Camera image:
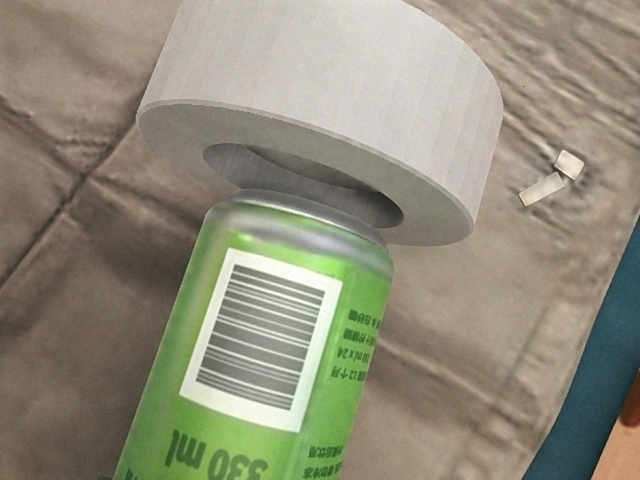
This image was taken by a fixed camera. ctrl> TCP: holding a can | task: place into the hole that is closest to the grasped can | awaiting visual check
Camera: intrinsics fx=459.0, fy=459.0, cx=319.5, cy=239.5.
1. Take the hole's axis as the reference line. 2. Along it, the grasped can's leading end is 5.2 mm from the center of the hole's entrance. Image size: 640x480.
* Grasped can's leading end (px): (309, 218)
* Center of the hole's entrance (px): (303, 191)
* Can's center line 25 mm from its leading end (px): (283, 299)
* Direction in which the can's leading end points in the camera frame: [0.29, -0.94, 0.16]
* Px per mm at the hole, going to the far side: 0.9
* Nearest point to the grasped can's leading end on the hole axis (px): (297, 208)
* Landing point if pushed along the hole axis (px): (314, 202)
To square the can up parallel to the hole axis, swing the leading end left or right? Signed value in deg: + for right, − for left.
1
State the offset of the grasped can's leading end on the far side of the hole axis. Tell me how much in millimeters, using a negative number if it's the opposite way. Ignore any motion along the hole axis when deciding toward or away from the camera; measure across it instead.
7.6
